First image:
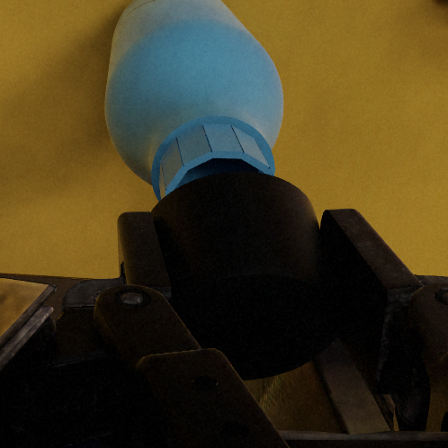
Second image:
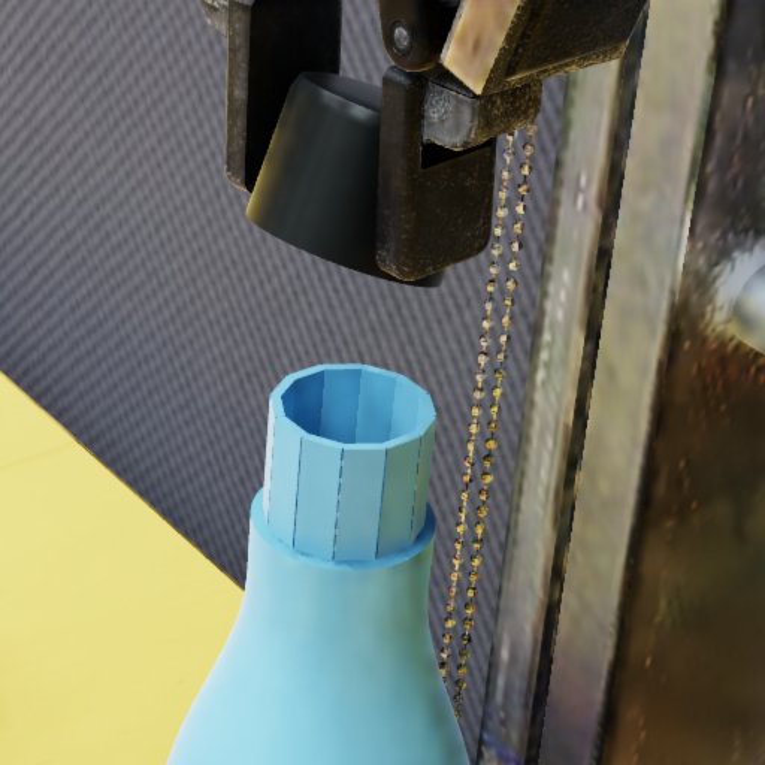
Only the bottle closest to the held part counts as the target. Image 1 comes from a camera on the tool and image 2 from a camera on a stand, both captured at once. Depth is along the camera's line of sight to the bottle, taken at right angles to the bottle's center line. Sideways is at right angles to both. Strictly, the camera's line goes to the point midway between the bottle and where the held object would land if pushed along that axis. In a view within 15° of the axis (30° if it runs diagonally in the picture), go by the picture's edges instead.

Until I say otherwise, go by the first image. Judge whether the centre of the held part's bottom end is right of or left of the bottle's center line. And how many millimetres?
0.8 mm left
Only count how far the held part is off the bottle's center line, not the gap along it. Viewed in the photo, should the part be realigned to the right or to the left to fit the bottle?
Right
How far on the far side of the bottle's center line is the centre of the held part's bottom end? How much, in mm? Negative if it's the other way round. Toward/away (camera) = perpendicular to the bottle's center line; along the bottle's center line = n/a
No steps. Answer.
-10.3
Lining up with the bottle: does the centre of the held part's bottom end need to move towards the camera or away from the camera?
Away
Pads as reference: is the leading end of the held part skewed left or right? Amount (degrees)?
0 deg
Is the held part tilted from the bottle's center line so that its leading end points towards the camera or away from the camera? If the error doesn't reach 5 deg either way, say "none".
Towards
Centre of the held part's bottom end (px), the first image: (227, 232)
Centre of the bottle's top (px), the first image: (222, 205)
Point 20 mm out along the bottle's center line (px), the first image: (232, 236)
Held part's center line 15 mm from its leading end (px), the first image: (238, 285)
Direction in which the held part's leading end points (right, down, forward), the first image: [0.04, -0.70, 0.71]
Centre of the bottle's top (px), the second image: (353, 404)
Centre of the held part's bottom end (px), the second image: (343, 248)
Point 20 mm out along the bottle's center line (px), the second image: (361, 313)
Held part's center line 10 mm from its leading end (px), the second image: (363, 196)
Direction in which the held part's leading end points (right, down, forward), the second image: [-0.34, 0.92, 0.21]
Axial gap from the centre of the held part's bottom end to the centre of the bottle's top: 38.3 mm
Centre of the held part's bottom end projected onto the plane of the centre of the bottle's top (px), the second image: (328, 428)
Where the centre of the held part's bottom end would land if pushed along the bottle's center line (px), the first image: (208, 173)
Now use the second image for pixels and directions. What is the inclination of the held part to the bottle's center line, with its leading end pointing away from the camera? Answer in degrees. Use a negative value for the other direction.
-18
